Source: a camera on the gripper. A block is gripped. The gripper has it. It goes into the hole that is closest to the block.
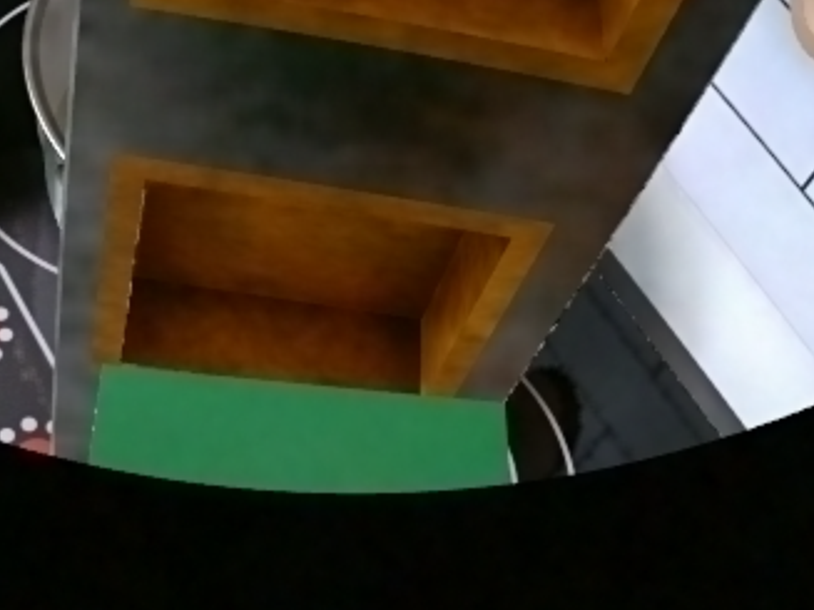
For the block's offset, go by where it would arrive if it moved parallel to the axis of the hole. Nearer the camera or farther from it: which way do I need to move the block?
Farther from it.
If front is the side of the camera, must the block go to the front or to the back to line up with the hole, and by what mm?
To the back, 5 mm.
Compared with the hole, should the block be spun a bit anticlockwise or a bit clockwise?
clockwise
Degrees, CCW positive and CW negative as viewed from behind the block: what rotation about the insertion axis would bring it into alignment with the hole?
-4°
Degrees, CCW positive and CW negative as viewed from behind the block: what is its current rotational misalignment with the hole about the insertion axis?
4°
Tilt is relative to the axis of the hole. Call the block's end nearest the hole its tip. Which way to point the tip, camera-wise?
Toward the camera.
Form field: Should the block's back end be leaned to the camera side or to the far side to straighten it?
The back end should be leaned 5° to the far side.
